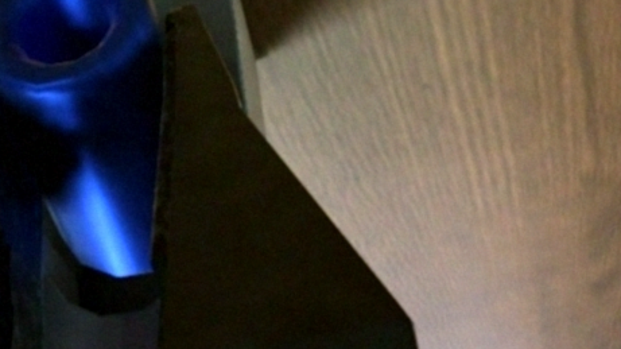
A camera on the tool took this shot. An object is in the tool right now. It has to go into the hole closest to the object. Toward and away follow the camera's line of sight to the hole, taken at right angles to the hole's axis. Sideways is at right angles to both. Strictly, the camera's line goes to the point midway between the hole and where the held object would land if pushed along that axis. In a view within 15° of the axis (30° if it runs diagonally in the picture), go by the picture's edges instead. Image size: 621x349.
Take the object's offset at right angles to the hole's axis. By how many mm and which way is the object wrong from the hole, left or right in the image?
4.4 mm right
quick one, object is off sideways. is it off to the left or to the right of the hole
to the right
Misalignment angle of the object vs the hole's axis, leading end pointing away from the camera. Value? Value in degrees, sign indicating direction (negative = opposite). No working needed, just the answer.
-13
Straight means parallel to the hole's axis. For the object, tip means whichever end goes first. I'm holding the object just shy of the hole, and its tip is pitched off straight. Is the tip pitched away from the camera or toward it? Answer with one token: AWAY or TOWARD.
TOWARD
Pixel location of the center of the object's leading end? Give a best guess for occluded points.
(138, 213)
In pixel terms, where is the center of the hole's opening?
(116, 236)
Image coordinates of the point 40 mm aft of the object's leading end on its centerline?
(64, 28)
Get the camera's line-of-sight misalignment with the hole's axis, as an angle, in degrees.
23°
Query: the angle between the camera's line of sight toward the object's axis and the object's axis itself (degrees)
37°
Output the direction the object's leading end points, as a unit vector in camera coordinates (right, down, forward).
[0.22, 0.69, 0.69]
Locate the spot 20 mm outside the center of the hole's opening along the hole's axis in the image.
(85, 185)
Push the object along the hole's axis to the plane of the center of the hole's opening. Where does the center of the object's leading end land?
(143, 221)
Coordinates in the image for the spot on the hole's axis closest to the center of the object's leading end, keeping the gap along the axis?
(111, 228)
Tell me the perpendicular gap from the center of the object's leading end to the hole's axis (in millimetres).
4.4 mm
